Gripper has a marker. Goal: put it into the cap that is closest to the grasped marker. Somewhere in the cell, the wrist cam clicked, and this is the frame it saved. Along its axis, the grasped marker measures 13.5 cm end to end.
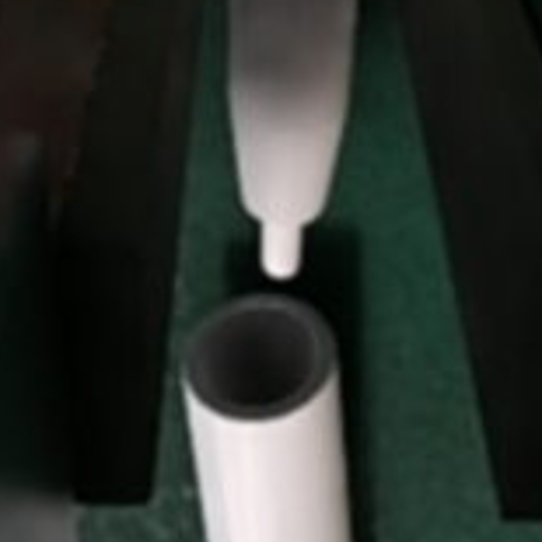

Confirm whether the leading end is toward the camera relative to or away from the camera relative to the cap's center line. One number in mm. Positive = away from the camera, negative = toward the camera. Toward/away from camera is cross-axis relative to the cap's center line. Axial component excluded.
-4

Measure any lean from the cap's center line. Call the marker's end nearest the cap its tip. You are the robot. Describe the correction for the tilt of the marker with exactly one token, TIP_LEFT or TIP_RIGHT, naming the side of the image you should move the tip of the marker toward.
TIP_RIGHT

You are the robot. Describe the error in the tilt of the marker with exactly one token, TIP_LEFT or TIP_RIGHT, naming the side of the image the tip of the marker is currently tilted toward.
TIP_LEFT

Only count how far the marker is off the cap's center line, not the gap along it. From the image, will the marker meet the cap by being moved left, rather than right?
Yes
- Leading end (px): [280, 273]
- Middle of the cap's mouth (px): [258, 352]
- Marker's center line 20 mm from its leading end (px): [289, 74]
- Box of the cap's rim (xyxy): [200, 306, 317, 405]
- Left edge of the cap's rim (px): [200, 360]
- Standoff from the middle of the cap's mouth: 12 mm
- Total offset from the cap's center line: 5 mm
